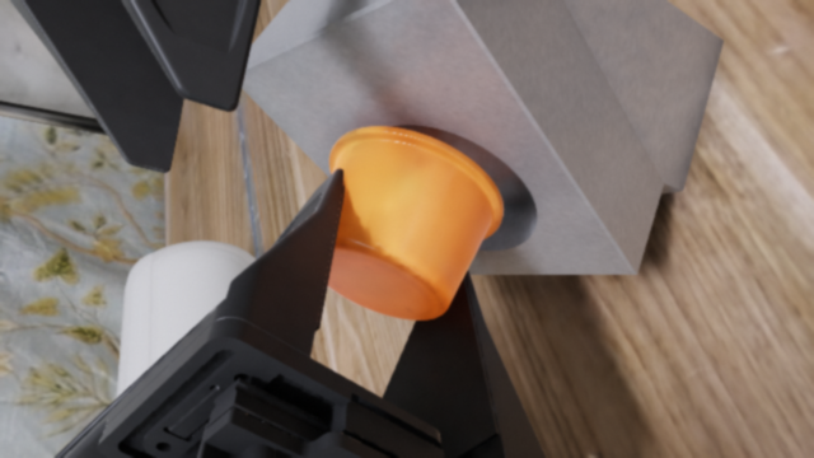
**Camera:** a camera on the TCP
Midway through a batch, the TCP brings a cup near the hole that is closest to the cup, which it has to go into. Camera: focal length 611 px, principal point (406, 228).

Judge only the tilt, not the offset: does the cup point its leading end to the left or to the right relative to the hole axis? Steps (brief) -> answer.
Leading end at (415, 188)
30 mm back along its center line: (383, 262)
If it were straight, that would be at (376, 259)
The difference has a component of 7.6 px to the right
At about 3.13 px/mm, that's 7.6 / 3.13 = 2.4 mm
Its back end leans asin(2.4 / 30) = 5° that way, so its leading end points to the left
Answer: Left
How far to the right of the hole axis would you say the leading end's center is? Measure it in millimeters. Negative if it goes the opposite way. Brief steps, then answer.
Leading end at (415, 188), hole at (445, 193)
Gap along the axis ≈ 4.2 mm
Pushed straight in, it lands at (420, 179)
Its miss has a component of 29.2 px to the left
Scale that way ≈ 2.9 px/mm
Offset = 29.2 / 2.9 = 10.1 mm
Answer: -10.1
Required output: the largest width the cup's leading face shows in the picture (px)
184 px
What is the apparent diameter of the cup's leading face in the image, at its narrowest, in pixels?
96 px
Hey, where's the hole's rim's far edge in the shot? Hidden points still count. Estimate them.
(423, 232)
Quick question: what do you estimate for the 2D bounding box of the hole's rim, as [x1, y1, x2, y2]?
[361, 124, 537, 250]
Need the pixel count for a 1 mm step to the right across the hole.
2.9
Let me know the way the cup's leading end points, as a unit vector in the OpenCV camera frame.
[0.34, -0.82, 0.46]
